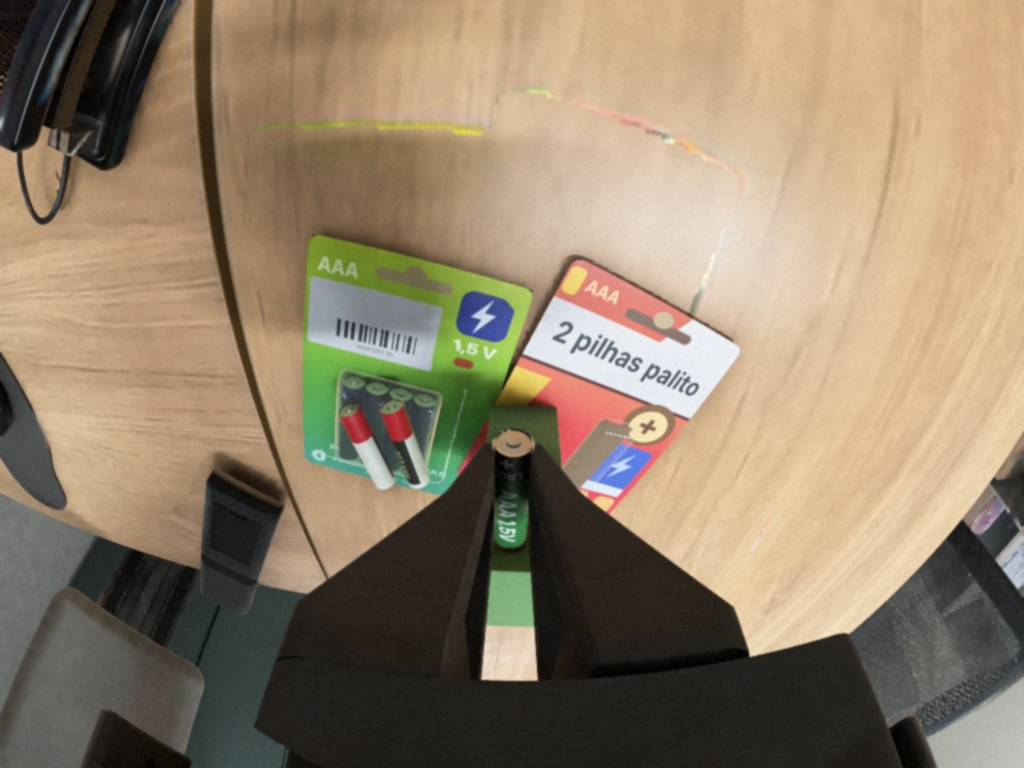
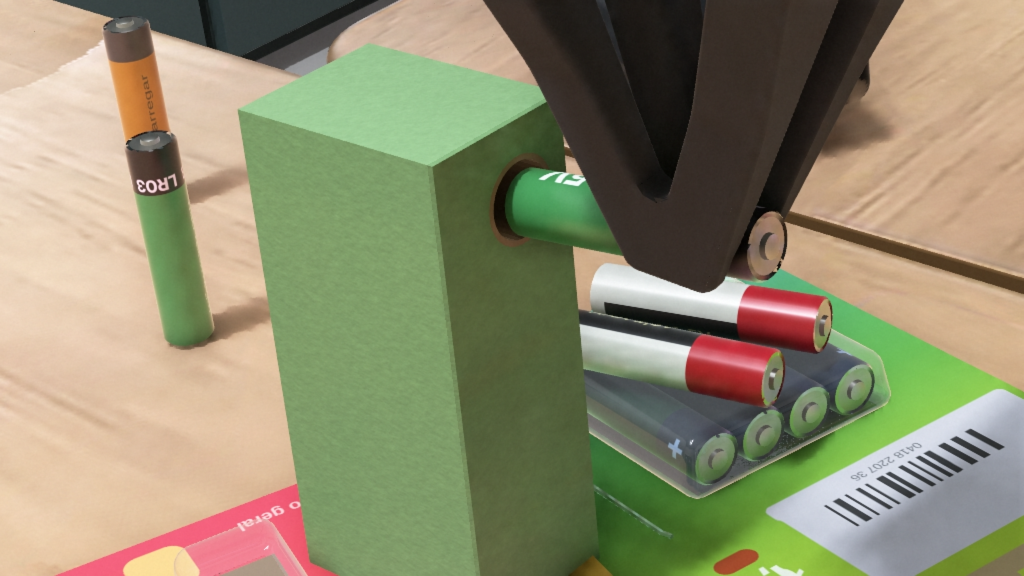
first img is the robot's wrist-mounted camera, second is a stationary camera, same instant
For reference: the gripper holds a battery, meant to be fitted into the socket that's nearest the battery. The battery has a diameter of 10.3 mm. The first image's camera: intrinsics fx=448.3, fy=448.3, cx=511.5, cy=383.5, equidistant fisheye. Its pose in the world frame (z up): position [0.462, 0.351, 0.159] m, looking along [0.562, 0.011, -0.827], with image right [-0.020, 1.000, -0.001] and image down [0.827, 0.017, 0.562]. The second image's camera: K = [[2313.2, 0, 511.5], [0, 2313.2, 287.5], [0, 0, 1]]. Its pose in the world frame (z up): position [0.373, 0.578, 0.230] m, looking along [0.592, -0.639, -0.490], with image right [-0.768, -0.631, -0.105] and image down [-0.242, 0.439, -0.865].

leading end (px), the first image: (509, 535)
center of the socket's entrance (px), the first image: (511, 537)
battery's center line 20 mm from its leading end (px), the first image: (511, 499)
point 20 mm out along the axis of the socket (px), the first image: (513, 496)
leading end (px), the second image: (525, 201)
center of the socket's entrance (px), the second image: (521, 199)
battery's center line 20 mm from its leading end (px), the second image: (631, 221)
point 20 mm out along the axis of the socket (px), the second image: (628, 231)
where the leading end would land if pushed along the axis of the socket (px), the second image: (522, 200)
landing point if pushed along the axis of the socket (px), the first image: (509, 536)

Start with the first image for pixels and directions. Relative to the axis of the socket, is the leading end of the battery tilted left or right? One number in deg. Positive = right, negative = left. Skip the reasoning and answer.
0

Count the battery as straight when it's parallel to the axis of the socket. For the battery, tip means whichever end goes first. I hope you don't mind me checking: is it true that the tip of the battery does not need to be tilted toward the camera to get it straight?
No

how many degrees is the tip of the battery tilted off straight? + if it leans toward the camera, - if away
-5°

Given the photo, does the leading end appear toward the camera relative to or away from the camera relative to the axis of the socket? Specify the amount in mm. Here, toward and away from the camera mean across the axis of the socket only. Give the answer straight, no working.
away, 0.3 mm

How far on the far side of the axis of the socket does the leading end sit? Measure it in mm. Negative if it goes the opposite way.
0.3
